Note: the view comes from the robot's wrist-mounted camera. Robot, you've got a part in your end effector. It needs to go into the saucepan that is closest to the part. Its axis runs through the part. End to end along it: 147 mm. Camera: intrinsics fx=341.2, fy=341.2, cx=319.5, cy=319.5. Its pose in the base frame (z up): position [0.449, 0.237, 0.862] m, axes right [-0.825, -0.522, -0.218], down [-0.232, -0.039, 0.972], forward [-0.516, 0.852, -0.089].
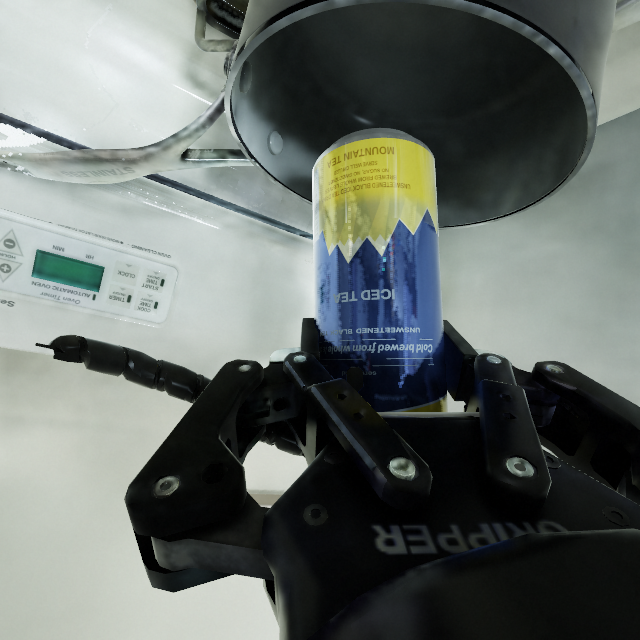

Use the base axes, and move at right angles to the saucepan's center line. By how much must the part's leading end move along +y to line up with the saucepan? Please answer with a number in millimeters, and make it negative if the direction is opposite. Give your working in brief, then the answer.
Move right ≈ 9.3 mm, along [-0.81, -0.58, 0.00]
Move to the far side ≈ 8.0 mm, along [-0.58, 0.81, 0.00]
y: 9.3 × -0.58 + 8.0 × 0.81 = 1.1 mm
=> 1.1

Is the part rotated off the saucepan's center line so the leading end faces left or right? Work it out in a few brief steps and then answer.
Leading end at (371, 159)
50 mm back along its center line: (374, 260)
If it were straight, that would be at (349, 258)
The difference has a component of 24.9 px right
At about 2.15 px/mm, that's 24.9 / 2.15 = 11.6 mm
Its back end leans asin(11.6 / 50) = 13° that way, so its leading end points left
=> Left

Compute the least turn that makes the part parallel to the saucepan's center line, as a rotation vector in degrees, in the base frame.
[-8, 11, 0]

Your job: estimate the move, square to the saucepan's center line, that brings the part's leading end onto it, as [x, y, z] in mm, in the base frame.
[-12.2, 1.1, 0.0]

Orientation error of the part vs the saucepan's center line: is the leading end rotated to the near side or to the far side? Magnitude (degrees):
Far side, 1°

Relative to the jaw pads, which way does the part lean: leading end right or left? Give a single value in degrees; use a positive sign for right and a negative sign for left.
-1

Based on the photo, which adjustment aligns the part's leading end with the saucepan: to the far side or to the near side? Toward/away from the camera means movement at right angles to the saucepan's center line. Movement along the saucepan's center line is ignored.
Far side

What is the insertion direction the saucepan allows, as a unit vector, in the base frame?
[0.00, 0.00, -1.00]

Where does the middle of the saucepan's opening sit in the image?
(390, 161)

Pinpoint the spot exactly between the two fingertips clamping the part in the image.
(371, 334)

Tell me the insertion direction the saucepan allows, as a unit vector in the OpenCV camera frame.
[0.22, -0.97, 0.09]

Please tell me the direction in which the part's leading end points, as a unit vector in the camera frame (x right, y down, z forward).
[-0.01, -0.99, 0.11]

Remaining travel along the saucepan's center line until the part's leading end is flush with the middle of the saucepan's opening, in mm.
5.4 mm

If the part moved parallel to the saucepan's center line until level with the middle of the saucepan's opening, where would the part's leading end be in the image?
(373, 148)
